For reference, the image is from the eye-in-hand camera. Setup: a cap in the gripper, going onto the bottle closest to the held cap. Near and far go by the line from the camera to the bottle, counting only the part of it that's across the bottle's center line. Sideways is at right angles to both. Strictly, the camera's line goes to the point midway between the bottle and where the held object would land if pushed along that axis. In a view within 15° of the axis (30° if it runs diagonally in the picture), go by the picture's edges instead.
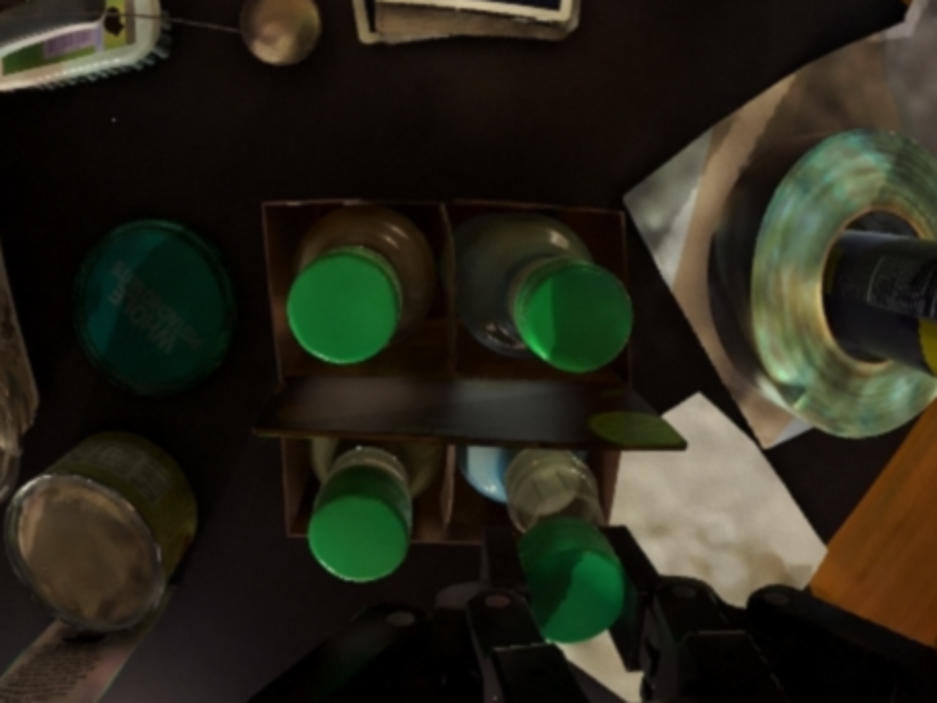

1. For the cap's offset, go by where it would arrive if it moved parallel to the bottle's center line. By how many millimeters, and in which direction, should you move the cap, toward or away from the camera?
3.6 mm toward the camera
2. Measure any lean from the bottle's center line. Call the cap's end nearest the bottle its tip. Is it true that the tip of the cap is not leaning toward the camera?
Yes
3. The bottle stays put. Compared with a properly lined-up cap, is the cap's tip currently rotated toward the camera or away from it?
The tip is rotated 5° away from the camera.
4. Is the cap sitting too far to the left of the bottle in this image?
Yes
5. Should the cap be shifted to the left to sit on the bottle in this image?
No
